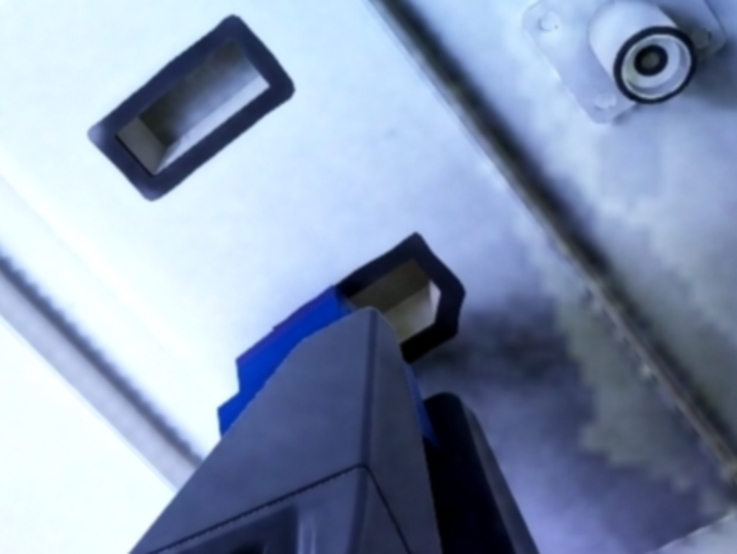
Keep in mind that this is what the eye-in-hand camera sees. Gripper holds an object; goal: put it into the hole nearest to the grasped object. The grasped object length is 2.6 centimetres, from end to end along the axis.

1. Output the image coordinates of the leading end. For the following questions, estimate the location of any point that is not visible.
[302, 340]
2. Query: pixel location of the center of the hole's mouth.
[376, 321]
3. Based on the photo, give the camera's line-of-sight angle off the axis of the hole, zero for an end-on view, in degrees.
30.1
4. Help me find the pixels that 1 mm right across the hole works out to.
7.6
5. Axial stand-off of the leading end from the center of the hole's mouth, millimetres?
3 mm
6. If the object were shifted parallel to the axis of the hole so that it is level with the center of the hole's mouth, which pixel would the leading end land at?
[303, 328]
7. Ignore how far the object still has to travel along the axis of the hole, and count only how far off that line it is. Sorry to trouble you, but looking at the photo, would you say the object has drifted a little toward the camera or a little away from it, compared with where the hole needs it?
away
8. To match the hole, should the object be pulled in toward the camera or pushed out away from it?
Pulled in
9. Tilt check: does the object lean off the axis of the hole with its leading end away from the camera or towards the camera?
towards
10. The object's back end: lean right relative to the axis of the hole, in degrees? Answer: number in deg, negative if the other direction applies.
10.2
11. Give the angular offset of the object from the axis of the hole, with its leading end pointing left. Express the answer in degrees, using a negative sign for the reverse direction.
10.2
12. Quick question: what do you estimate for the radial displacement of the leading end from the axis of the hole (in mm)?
10
